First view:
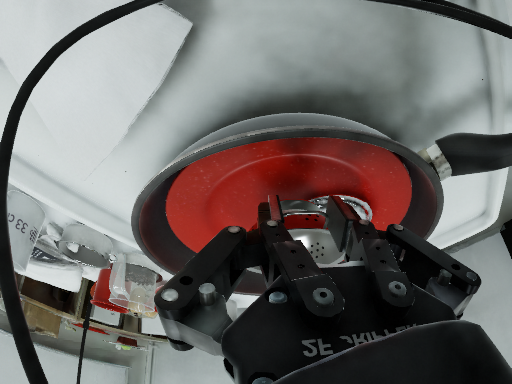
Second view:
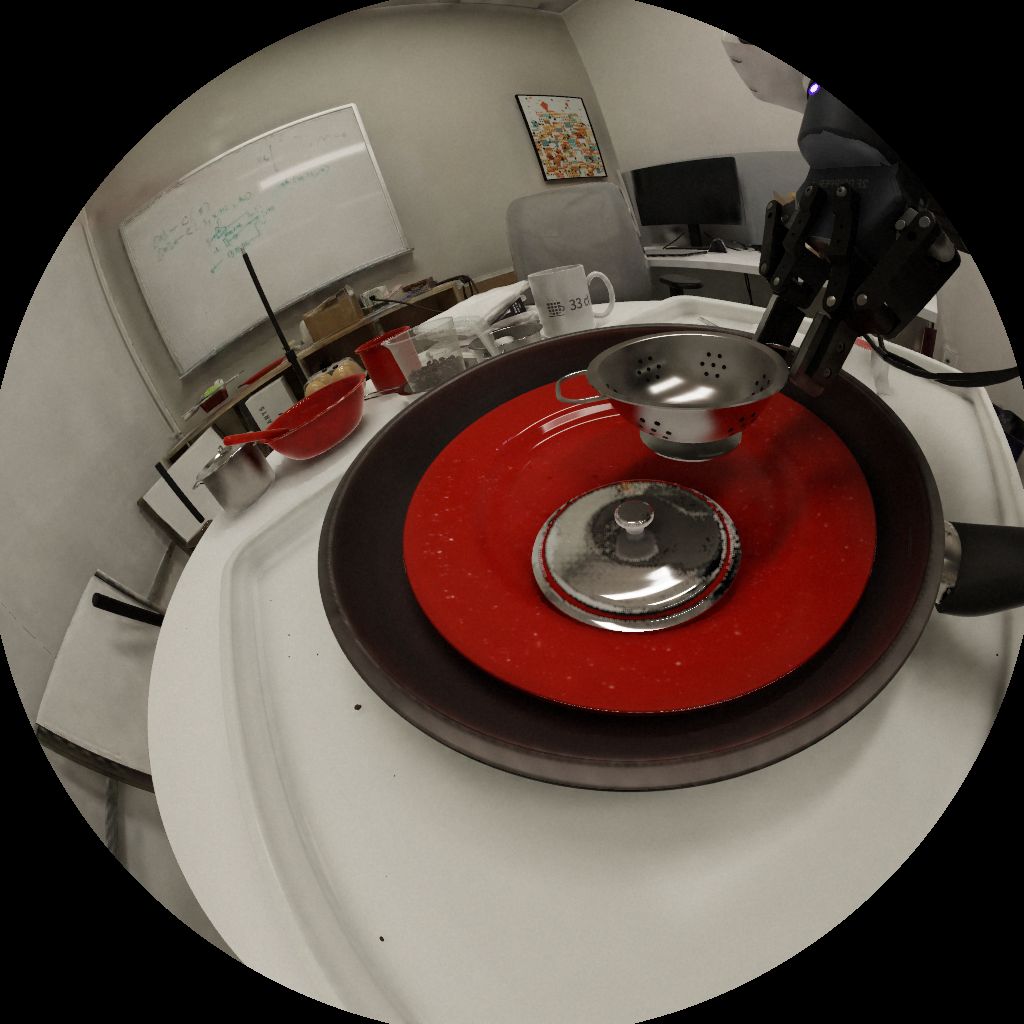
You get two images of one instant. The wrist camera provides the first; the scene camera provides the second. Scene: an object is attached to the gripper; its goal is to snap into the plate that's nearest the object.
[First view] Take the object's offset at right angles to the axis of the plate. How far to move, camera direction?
33 mm away from the camera.
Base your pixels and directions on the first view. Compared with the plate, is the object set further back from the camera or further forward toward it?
Further forward
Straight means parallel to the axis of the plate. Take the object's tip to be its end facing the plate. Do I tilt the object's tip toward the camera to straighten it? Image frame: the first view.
No.
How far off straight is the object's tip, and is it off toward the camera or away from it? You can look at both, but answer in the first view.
1.9°, toward the camera
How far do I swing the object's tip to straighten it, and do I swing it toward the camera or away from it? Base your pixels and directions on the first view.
1.9°, away from the camera
